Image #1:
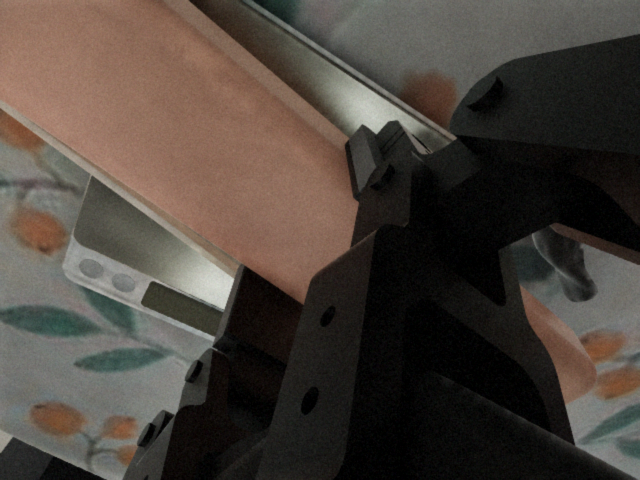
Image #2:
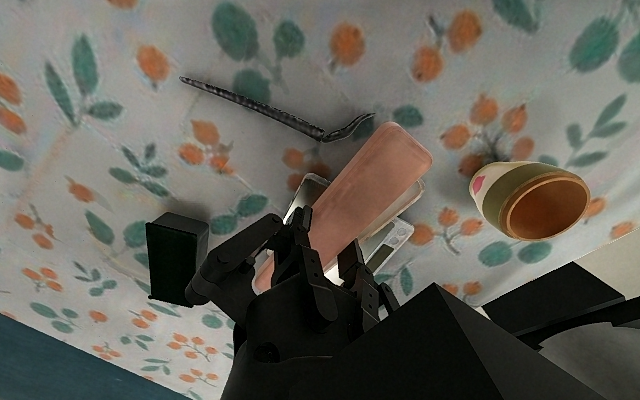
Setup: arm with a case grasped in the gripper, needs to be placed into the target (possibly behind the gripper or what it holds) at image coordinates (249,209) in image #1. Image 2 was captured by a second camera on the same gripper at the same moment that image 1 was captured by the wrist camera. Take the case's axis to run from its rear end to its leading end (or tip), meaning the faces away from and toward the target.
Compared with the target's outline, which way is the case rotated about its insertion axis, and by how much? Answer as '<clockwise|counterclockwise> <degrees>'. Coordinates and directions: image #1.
counterclockwise 5
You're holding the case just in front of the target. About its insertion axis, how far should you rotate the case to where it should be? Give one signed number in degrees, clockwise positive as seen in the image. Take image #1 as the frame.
+5°
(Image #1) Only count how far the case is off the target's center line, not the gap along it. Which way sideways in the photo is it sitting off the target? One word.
right
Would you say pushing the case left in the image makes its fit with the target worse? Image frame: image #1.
No
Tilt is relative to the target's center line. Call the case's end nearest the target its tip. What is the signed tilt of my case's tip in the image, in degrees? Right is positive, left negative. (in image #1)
2°
